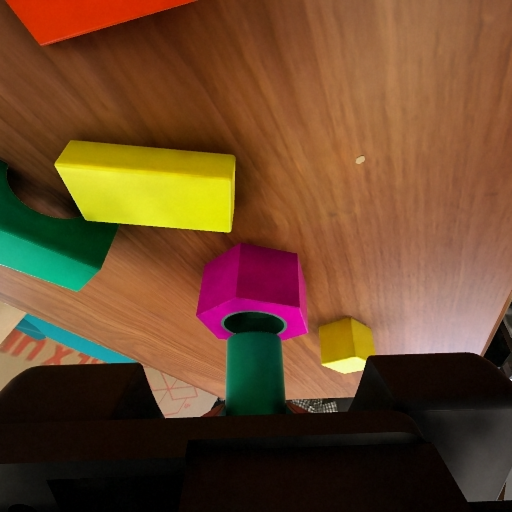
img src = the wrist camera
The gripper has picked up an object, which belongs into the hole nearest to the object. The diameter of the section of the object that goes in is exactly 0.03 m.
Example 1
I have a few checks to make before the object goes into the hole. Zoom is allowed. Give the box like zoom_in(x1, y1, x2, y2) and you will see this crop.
zoom_in(180, 290, 320, 430)
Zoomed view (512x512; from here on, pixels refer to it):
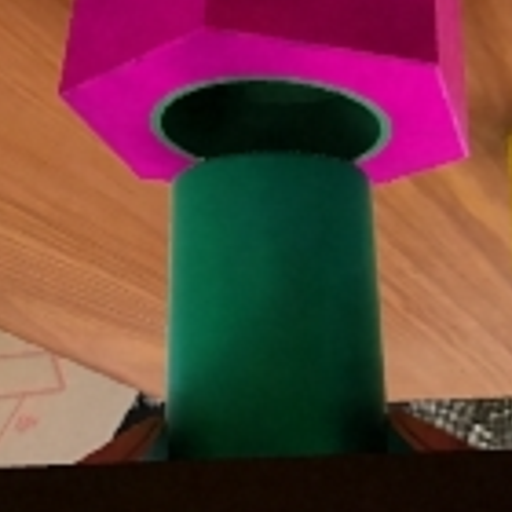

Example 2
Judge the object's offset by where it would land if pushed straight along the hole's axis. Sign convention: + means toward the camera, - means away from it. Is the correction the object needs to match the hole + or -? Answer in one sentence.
The correction is +.

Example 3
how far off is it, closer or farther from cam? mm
farther, 9.1 mm

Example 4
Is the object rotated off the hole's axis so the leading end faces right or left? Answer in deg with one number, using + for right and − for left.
-4

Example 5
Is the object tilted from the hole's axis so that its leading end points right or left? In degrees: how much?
left, 4°

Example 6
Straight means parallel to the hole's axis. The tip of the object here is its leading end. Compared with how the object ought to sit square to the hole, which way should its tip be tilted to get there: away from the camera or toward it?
Away from the camera

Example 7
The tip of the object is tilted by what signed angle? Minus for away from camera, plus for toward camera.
+4°
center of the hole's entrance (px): (270, 129)
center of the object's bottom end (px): (271, 180)
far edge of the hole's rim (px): (268, 170)
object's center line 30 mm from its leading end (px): (275, 400)
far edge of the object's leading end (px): (269, 207)
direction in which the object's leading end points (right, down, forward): [-0.02, -0.85, 0.52]
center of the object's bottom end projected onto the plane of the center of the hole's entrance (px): (272, 153)
